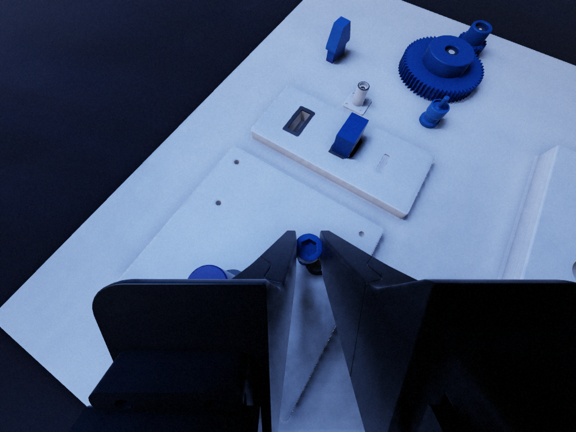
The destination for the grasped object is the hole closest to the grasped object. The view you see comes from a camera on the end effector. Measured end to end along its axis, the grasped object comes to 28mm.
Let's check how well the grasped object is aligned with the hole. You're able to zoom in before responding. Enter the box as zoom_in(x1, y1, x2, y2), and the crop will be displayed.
zoom_in(250, 200, 350, 300)
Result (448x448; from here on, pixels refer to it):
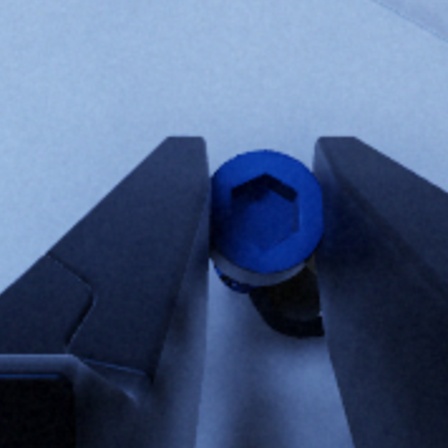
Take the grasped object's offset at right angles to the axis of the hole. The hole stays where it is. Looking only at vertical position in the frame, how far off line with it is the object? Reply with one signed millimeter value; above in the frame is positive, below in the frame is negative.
+2.8 mm
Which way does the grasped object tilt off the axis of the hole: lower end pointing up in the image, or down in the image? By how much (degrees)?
down, 0.3 degrees
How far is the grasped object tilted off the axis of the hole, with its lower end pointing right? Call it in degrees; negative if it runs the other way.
0.5
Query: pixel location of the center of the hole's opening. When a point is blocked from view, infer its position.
(300, 284)
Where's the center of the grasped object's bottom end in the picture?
(244, 260)
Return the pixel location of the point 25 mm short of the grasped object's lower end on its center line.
(262, 216)
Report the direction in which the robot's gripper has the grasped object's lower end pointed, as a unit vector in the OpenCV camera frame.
[-0.01, 0.34, 0.94]
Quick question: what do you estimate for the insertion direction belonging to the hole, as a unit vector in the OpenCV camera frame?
[-0.01, 0.34, 0.94]
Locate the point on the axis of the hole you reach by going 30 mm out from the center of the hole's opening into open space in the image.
(340, 238)
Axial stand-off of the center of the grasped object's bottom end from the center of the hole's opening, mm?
Can't tell exactly from nearly end-on: about 0 to 10 mm. A look from the side would help.
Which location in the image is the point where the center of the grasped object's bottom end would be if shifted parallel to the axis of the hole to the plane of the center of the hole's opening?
(244, 261)
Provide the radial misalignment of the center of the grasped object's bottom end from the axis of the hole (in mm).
7.5 mm
